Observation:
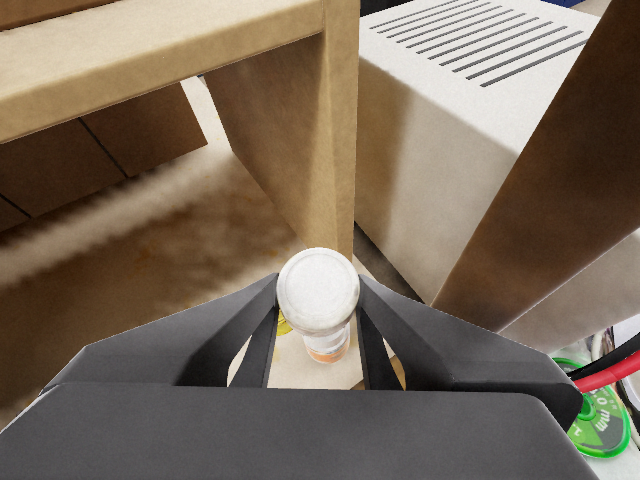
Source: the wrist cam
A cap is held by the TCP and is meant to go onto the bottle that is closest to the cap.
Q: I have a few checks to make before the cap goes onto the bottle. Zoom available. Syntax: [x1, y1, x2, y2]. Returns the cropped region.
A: [240, 250, 400, 410]
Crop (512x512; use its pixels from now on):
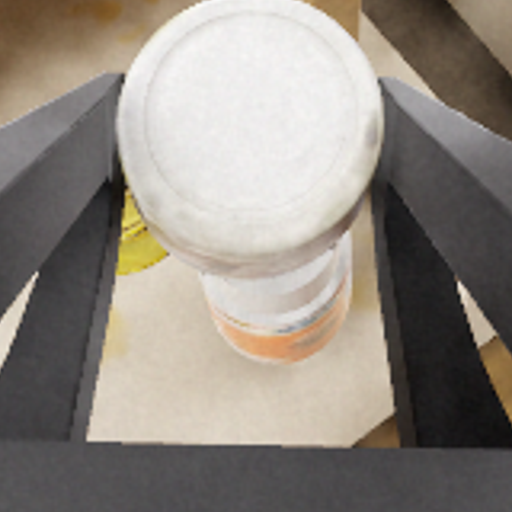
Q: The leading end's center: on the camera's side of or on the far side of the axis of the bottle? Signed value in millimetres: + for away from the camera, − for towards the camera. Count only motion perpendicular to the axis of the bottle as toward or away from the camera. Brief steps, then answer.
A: Leading end at (249, 149), bottle at (269, 221)
Gap along the axis ≈ 44.1 mm
Pushed straight on, it lands at (271, 261)
Its miss has a component of 39.2 px towards the camera
Scale that way ≈ 5.87 px/mm
Offset = 39.2 / 5.87 = 6.7 mm
=> -6.7
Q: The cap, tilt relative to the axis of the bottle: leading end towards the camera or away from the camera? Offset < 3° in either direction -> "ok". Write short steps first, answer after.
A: Leading end at (249, 149)
10 mm back along its center line: (250, 122)
If it were straight, that would be at (242, 113)
The difference has a component of 9.0 px towards the camera
At about 7.69 px/mm, that's 9.0 / 7.69 = 1.2 mm
Its upper end leans asin(1.2 / 10) = 7° that way, so its leading end points away from the camera
=> Away
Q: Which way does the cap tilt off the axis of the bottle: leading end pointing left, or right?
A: Left
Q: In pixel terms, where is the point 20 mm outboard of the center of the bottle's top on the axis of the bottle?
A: (261, 174)
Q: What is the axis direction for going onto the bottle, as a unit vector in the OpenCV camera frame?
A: [0.08, 0.58, 0.81]
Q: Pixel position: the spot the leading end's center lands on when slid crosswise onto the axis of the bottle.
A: (248, 101)
